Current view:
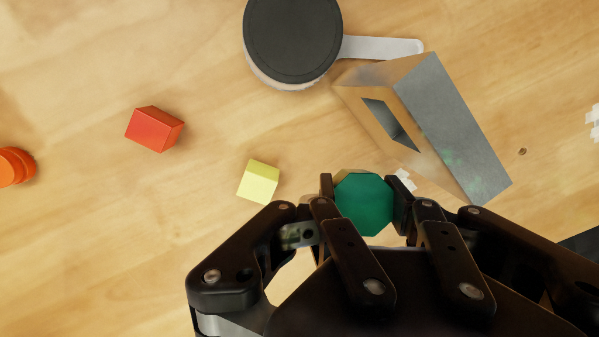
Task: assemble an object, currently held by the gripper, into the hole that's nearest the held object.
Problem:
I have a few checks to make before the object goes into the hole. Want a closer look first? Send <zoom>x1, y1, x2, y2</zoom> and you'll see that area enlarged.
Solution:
<zoom>310, 60, 540, 290</zoom>
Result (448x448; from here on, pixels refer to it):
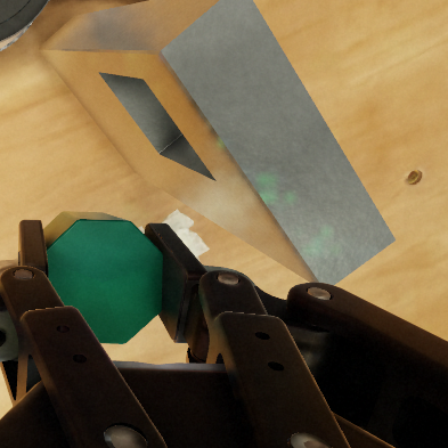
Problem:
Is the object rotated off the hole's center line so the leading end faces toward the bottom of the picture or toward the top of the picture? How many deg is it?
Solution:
4° up
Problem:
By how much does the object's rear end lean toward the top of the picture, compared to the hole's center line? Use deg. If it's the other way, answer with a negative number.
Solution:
-4
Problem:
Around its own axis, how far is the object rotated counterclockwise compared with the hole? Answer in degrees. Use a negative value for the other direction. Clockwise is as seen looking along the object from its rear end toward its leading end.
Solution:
16
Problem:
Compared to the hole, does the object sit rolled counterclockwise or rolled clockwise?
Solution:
Counterclockwise
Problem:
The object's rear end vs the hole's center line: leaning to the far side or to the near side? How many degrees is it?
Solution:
3° to the near side
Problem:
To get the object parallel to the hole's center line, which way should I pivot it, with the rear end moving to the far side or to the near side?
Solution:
Far side
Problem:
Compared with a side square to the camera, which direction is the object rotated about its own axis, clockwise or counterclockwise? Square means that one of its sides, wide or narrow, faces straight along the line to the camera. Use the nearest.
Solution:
Clockwise
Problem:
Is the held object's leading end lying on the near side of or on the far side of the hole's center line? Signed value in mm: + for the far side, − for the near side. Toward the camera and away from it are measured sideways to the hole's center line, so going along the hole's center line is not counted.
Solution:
-3.7
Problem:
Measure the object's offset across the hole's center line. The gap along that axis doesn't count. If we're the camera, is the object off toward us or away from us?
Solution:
toward us
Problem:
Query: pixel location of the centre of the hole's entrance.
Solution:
(152, 122)
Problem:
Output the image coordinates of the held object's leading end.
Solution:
(132, 232)
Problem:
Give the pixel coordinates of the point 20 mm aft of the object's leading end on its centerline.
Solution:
(88, 273)
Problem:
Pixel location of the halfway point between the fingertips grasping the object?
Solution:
(90, 246)
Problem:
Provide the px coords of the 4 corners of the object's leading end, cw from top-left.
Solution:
(101, 209), (127, 216), (171, 261), (135, 245)
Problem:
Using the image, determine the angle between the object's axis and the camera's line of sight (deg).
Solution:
83
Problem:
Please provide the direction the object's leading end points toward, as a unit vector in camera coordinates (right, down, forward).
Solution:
[0.72, -0.70, -0.07]
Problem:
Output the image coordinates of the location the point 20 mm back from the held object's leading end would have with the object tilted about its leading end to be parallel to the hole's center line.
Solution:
(85, 270)
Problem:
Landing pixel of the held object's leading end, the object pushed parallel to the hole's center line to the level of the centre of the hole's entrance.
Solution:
(204, 174)
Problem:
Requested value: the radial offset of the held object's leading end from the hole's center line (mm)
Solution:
24.4
